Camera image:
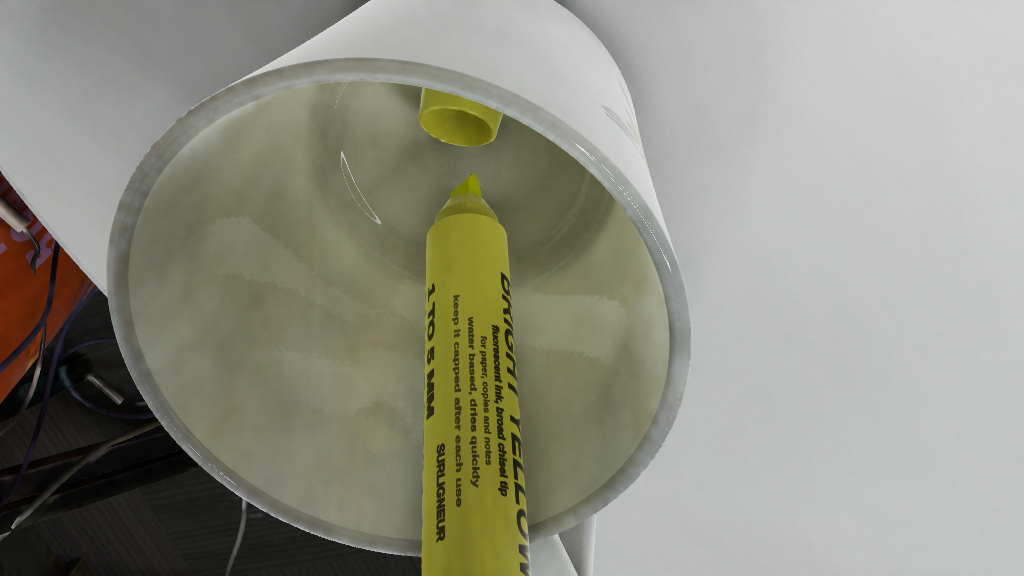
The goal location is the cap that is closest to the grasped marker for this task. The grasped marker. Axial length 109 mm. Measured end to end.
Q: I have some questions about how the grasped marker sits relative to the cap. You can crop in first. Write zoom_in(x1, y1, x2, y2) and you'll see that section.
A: zoom_in(320, 50, 600, 330)
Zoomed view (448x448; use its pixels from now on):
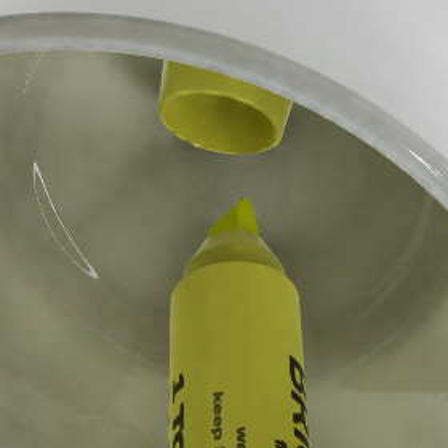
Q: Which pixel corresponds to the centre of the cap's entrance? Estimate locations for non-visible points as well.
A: (219, 123)
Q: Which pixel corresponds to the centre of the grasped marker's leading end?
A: (235, 204)
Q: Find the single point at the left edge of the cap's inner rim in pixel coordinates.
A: (162, 110)
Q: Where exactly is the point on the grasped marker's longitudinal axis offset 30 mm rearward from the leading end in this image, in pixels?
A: (241, 393)
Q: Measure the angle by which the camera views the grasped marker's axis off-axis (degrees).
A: 48°
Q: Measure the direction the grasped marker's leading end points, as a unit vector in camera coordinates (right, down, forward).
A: [-0.05, -0.81, 0.58]
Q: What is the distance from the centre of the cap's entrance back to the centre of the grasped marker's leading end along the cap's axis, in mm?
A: 7 mm
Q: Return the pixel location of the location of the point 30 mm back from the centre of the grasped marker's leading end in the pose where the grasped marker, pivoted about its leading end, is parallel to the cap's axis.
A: (188, 420)
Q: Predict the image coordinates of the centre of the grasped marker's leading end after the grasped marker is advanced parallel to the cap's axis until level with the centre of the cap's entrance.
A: (245, 157)
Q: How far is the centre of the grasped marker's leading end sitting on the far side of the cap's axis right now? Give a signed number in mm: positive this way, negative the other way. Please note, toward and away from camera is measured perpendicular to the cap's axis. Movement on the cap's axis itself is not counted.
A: 8
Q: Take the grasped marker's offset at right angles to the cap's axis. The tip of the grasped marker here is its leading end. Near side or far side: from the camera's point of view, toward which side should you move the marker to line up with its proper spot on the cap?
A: Near side
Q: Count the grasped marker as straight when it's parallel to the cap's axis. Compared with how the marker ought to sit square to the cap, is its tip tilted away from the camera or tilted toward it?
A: Away from the camera
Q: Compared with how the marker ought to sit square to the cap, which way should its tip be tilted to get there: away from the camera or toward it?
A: Toward it
